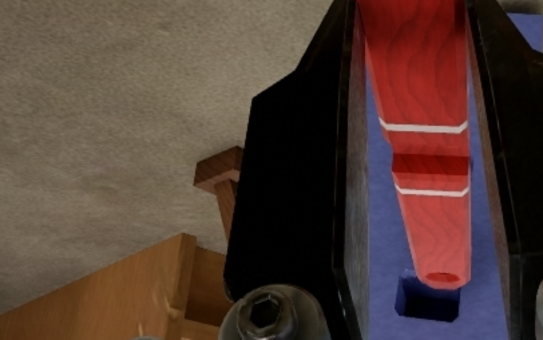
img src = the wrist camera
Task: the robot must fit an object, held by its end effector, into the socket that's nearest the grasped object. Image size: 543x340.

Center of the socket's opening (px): [428, 295]
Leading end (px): [445, 272]
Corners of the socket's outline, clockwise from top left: [400, 268], [462, 276], [457, 323], [393, 315]
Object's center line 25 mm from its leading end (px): [442, 251]
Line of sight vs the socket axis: 17°
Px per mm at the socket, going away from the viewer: 2.9
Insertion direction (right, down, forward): [0.09, 0.59, 0.80]
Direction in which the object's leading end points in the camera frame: [0.08, 0.54, 0.84]
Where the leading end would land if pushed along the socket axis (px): [445, 275]
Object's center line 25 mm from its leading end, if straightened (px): [441, 246]

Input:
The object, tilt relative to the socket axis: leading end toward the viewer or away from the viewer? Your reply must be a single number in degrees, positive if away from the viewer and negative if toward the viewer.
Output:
4

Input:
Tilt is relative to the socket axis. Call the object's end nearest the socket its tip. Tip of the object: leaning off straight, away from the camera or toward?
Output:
Away

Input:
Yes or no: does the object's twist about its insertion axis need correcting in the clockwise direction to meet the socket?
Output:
Yes

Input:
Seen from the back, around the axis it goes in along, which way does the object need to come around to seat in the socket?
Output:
Clockwise

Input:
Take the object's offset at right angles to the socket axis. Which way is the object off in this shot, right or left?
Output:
It's off to the right.

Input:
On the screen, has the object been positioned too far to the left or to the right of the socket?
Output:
It has been positioned too far to the right.

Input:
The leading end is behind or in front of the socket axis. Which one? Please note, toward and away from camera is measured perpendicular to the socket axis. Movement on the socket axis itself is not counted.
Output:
Behind
